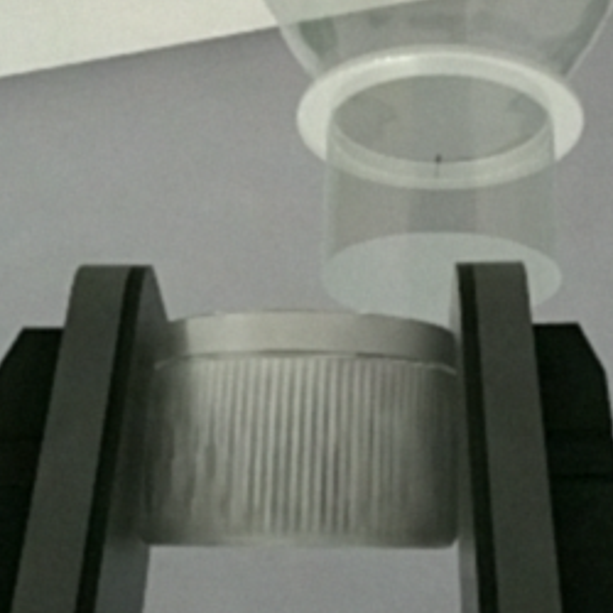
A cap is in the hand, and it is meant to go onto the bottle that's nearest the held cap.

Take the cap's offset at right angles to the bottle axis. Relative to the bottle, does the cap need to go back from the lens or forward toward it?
Back from the lens, 1.1 mm.
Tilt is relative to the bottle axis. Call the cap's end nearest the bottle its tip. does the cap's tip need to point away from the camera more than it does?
yes
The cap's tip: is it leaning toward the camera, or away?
toward
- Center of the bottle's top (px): (440, 281)
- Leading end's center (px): (307, 334)
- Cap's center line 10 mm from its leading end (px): (303, 439)
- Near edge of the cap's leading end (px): (300, 307)
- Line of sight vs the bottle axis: 68.5 degrees
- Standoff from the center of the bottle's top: 6.3 mm
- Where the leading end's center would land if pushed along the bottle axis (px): (310, 275)
